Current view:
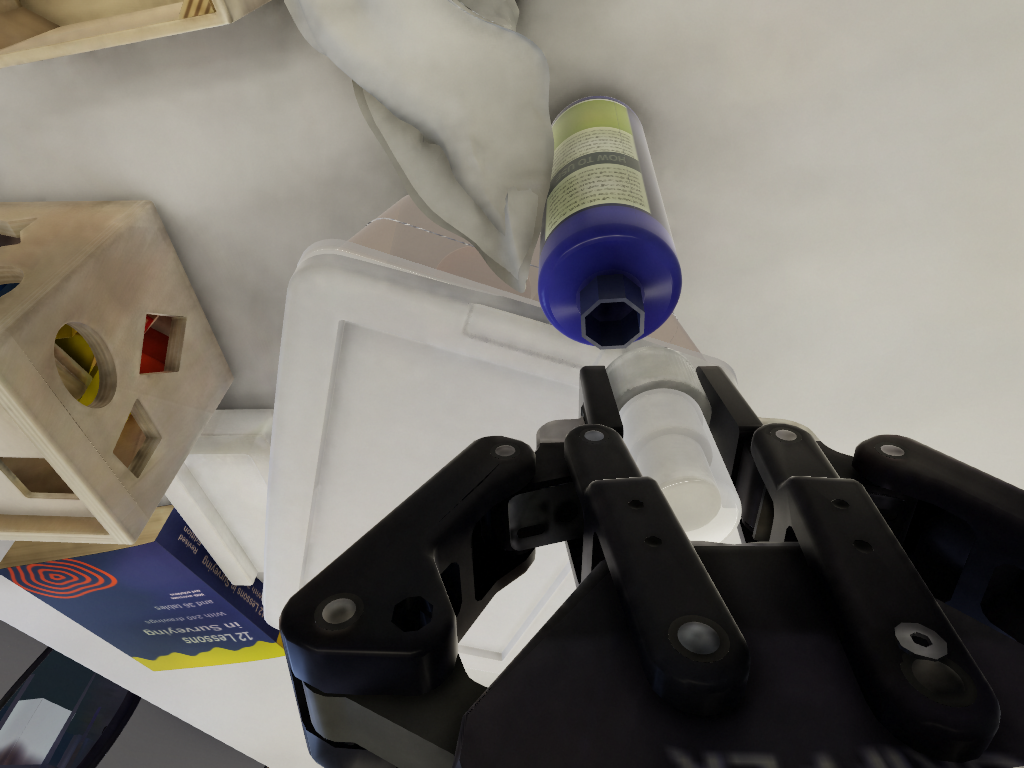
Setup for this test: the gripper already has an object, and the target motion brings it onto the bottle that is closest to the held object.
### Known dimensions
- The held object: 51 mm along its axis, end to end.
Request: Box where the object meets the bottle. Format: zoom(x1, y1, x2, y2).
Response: zoom(430, 130, 890, 590)
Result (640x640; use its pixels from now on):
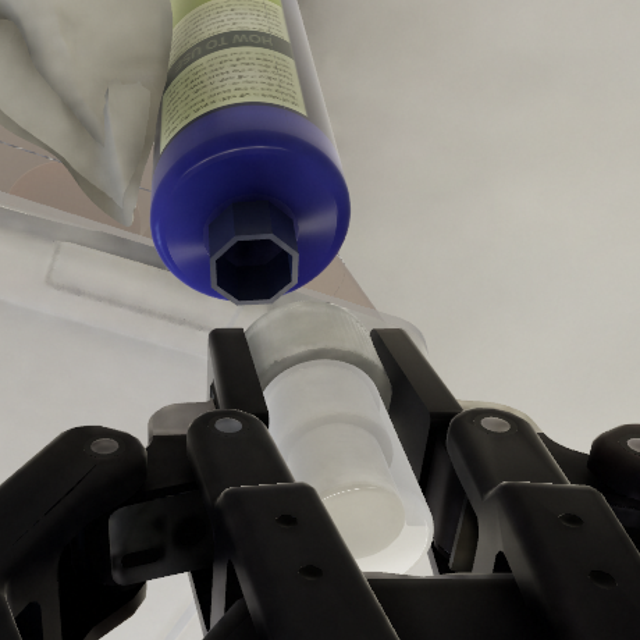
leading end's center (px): (302, 362)
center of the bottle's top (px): (254, 271)
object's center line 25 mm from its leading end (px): (326, 437)
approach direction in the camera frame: [0.06, -0.67, 0.74]
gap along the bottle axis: 37.5 mm
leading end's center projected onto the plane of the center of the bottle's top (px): (285, 252)
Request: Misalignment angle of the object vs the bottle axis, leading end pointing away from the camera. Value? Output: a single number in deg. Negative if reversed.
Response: +11
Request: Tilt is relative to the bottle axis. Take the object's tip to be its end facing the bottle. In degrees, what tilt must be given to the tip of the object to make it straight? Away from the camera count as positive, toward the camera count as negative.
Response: -11°
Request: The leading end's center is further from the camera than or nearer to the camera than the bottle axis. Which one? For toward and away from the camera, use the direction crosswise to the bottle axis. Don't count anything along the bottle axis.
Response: nearer
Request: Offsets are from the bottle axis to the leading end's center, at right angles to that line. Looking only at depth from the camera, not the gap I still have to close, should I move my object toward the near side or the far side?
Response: Toward the far side.
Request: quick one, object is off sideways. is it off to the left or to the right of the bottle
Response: to the right
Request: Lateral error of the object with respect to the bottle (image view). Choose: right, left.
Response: Right
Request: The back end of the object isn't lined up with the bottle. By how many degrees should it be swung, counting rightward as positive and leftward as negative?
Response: -4°
